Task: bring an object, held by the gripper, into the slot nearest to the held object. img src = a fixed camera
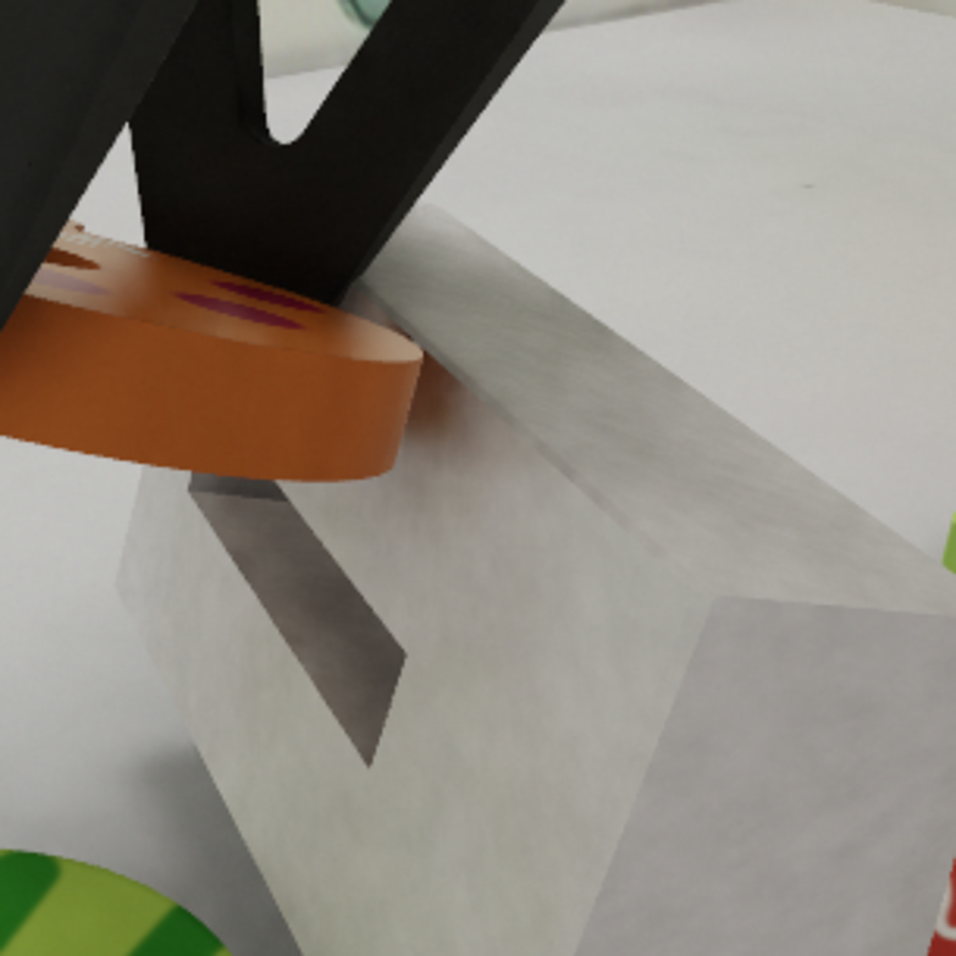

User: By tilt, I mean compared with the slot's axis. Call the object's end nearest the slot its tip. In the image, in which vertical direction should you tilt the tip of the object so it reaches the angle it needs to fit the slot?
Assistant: Up
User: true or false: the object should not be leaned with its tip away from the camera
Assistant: false
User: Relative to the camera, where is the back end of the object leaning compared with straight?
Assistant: Away from the camera
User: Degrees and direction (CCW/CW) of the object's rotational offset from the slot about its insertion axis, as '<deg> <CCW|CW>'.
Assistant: 9 CCW
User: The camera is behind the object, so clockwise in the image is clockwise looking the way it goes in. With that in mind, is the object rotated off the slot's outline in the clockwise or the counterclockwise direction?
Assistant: It's rotated off in the counterclockwise direction.
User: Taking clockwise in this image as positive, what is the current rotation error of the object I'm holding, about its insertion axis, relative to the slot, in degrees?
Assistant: -9°
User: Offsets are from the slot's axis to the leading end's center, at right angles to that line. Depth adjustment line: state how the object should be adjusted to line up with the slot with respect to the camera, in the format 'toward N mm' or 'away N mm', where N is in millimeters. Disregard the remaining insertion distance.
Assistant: away 21 mm
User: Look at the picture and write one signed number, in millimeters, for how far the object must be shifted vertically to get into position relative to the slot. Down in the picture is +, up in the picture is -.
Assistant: +15 mm
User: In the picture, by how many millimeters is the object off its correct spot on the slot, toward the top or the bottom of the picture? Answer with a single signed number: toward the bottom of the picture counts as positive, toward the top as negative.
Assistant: -15 mm
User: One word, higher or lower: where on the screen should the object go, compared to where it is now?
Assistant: lower
